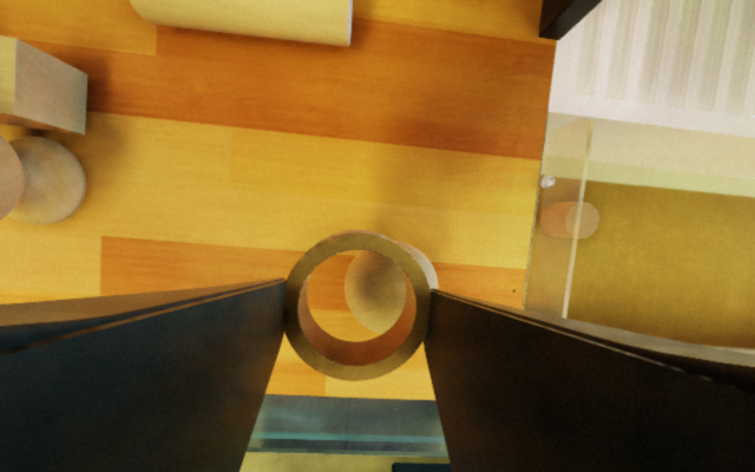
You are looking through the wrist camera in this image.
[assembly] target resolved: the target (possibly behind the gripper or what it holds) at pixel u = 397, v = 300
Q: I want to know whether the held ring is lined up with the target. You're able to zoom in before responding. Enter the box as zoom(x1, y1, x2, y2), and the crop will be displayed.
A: zoom(280, 240, 480, 440)
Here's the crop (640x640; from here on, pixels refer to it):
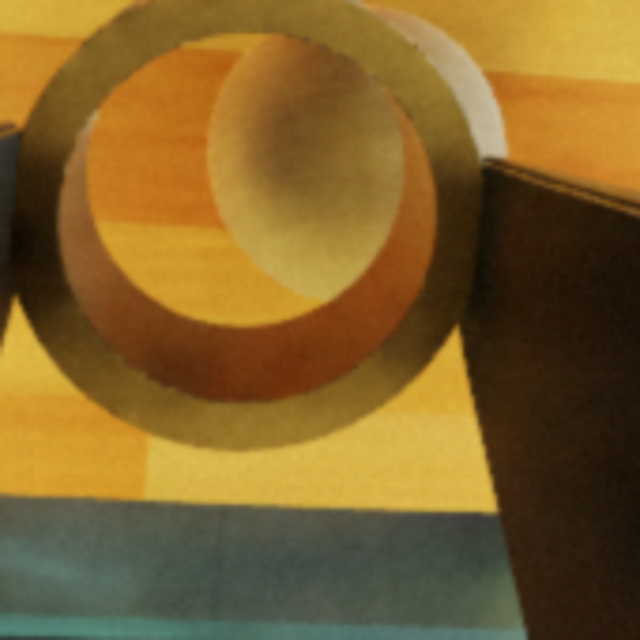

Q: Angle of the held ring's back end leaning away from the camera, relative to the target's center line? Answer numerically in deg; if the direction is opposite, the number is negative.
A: 0

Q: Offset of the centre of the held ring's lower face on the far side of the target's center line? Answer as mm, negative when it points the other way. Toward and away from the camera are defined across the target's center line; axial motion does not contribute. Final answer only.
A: -10.4

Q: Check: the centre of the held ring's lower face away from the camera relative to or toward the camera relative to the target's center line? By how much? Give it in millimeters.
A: Toward, 10.4 mm

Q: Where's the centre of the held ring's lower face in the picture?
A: [247, 172]

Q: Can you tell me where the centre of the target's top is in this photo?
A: [375, 193]

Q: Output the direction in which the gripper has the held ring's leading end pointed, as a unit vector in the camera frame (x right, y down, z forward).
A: [-0.08, -0.08, 0.99]

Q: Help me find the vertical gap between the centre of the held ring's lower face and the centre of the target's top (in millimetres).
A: 14.2 mm

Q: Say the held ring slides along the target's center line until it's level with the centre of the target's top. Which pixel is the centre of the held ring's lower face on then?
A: [246, 138]

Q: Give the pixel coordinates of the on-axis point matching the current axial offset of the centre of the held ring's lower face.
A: [394, 234]

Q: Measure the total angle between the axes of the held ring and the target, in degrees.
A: 1°
